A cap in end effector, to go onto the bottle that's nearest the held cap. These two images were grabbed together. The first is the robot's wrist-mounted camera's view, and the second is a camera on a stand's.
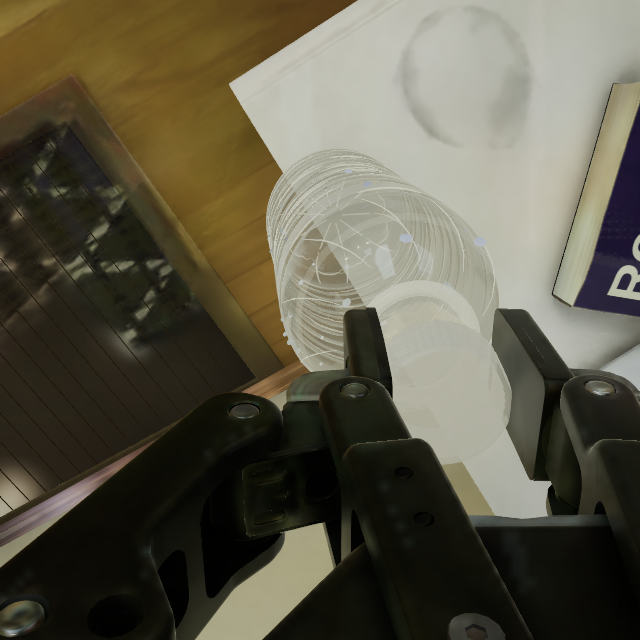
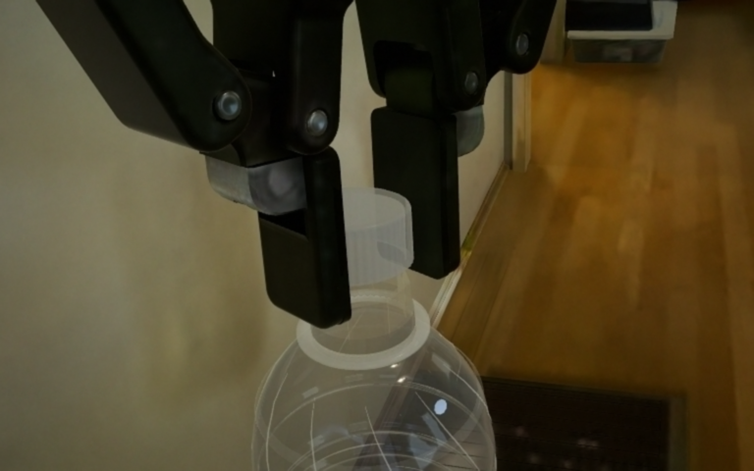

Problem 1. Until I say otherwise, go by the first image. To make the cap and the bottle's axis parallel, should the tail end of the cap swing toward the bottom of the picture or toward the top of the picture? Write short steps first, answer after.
Leading end at (435, 379)
10 mm back along its center line: (442, 401)
If it were straight, that would be at (447, 397)
The difference has a component of 3.2 px toward the bottom of the picture
At about 4.3 px/mm, that's 3.2 / 4.3 = 0.7 mm
Its tail end leans asin(0.7 / 10) = 4° that way, so its leading end points toward the top of the picture
=> up
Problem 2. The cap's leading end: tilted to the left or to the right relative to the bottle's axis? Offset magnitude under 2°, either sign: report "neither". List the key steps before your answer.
Leading end at (435, 379)
10 mm back along its center line: (442, 401)
If it were straight, that would be at (447, 397)
The difference has a component of 4.5 px to the left
At about 4.6 px/mm, that's 4.5 / 4.6 = 1.0 mm
Its tail end leans asin(1.0 / 10) = 6° that way, so its leading end points to the right
=> right
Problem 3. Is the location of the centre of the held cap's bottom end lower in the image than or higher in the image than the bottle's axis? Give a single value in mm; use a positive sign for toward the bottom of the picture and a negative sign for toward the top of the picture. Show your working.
Leading end at (435, 379), bottle at (429, 363)
Gap along the axis ≈ 4.5 mm
Pushed straight on, it lands at (430, 371)
Its miss has a component of 8.7 px toward the bottom of the picture
Scale that way ≈ 4.03 px/mm
Offset = 8.7 / 4.03 = 2.2 mm
=> +2.2
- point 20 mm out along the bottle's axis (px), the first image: (453, 399)
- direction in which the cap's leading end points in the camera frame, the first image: [0.00, -0.39, 0.92]
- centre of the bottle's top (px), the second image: (359, 279)
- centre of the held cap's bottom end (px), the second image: (350, 260)
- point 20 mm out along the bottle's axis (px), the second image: (352, 201)
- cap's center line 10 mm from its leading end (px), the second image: (348, 219)
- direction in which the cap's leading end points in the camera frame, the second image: [0.04, 0.93, 0.36]
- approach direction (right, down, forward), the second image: [0.06, 0.88, 0.47]
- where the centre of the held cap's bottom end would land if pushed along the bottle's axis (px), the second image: (351, 277)
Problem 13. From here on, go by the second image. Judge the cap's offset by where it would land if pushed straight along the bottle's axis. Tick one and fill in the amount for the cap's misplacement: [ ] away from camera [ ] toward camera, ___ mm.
Away from camera, 1.5 mm
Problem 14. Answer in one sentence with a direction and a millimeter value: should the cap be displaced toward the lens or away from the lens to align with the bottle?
It should be displaced 1.5 mm toward the lens.
